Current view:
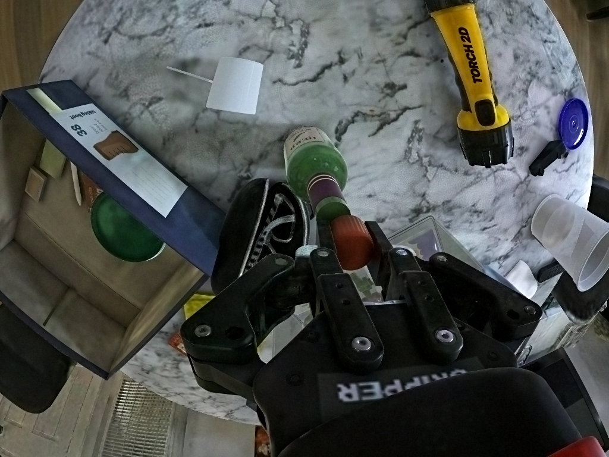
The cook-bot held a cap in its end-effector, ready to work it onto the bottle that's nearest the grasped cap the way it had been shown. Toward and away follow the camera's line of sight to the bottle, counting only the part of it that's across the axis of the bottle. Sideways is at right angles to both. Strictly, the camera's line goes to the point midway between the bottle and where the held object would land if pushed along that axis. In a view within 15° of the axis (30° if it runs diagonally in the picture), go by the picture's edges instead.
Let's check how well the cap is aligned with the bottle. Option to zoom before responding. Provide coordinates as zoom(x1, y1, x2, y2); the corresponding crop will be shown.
zoom(290, 180, 390, 280)
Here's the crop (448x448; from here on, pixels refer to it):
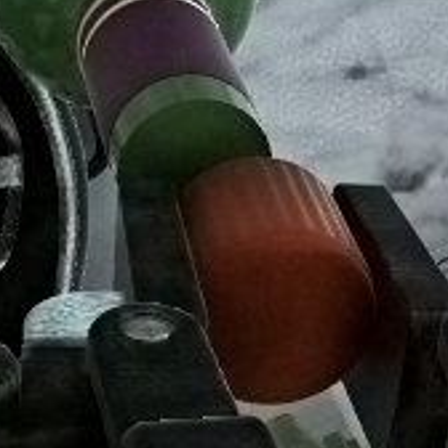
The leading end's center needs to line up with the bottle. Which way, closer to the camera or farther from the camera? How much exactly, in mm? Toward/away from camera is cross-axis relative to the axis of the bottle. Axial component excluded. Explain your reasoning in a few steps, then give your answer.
Leading end at (251, 240), bottle at (195, 171)
Gap along the axis ≈ 5.7 mm
Pushed straight on, it lands at (242, 218)
Its miss has a component of 61.3 px farther from the camera
Scale that way ≈ 6.49 px/mm
Offset = 61.3 / 6.49 = 9.4 mm
Answer: 9.4 mm closer
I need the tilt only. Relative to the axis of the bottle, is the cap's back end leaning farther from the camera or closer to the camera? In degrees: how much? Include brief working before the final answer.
Leading end at (251, 240)
20 mm back along its center line: (278, 317)
If it were straight, that would be at (286, 328)
The difference has a component of 12.1 px closer to the camera
At about 6.78 px/mm, that's 12.1 / 6.78 = 1.8 mm
Its back end leans asin(1.8 / 20) = 5° that way, so its leading end points farther from the camera
Answer: 5 degrees closer
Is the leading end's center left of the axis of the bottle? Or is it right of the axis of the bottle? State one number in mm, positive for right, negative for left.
+3.5
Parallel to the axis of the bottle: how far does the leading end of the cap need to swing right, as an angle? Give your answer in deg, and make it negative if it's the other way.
-1
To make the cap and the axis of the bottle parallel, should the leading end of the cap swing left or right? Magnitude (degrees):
1 degree left
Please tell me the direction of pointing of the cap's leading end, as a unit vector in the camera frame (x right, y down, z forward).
[-0.03, -0.43, 0.90]
